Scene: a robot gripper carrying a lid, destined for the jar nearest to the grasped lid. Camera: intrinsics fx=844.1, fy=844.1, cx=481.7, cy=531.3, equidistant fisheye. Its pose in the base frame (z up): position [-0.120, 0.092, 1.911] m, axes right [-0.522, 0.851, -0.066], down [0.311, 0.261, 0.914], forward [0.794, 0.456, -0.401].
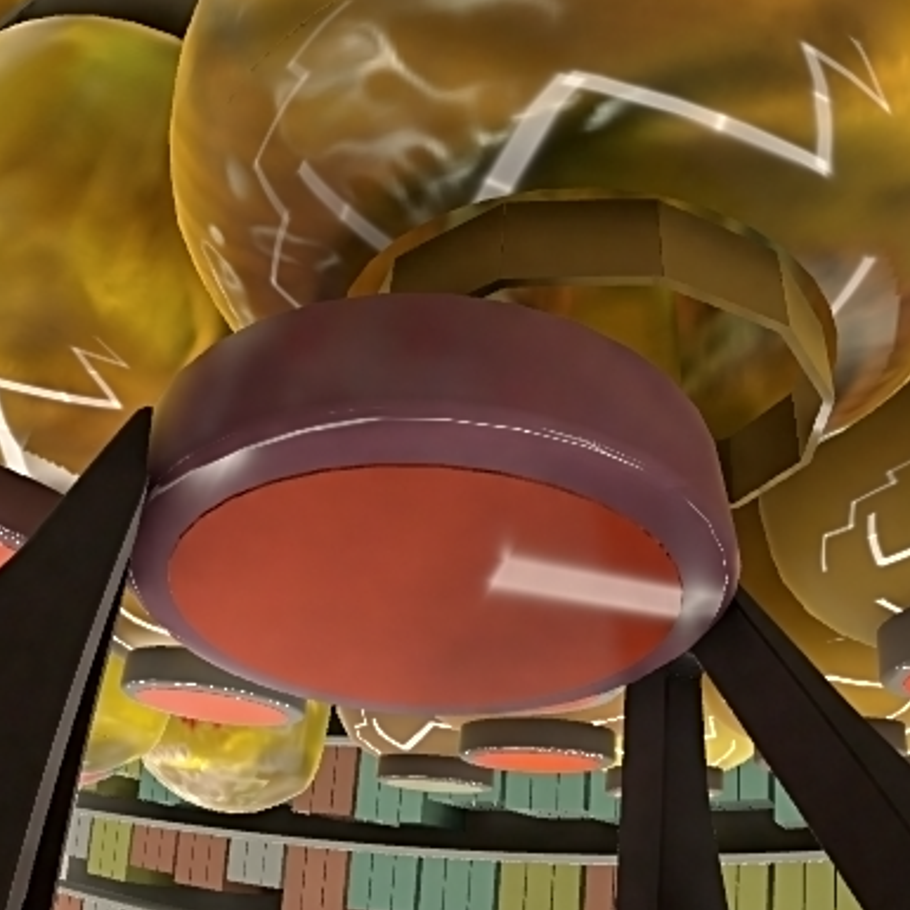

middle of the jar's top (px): [591, 431]
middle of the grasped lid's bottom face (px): [429, 510]
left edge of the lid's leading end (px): [155, 509]

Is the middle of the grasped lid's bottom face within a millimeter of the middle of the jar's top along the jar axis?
no
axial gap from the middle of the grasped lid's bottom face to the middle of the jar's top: 12 mm
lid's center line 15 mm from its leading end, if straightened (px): [418, 625]
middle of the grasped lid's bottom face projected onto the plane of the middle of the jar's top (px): [437, 430]
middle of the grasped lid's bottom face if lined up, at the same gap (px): [591, 512]

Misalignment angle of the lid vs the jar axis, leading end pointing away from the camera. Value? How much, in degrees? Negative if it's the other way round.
+8

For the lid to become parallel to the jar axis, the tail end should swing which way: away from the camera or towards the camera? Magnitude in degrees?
away, 8 degrees

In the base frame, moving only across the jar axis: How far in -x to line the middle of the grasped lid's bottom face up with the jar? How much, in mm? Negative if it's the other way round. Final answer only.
+12

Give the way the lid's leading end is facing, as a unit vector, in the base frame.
[0.15, 0.02, -0.99]

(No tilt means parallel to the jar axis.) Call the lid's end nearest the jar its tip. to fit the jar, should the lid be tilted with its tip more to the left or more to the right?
right

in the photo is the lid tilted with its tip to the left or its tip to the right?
left

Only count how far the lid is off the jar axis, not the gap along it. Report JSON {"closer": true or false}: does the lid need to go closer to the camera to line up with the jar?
{"closer": true}

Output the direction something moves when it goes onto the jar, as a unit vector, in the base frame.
[0.00, 0.00, -1.00]

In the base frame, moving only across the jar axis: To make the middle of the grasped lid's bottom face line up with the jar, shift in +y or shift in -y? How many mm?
+y, 16 mm
